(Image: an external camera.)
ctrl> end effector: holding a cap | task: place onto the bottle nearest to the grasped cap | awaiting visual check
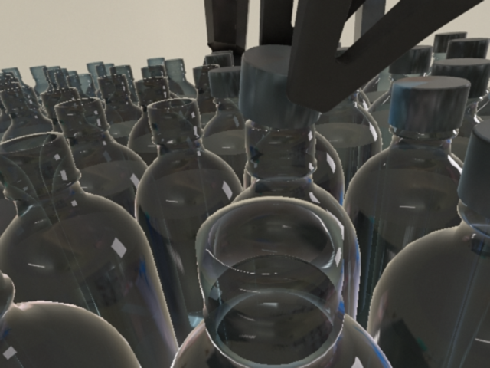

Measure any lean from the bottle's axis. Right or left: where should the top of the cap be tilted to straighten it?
left

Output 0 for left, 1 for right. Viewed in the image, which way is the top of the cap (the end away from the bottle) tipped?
1

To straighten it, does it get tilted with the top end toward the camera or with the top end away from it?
Top away

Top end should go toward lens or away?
away

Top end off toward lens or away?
toward
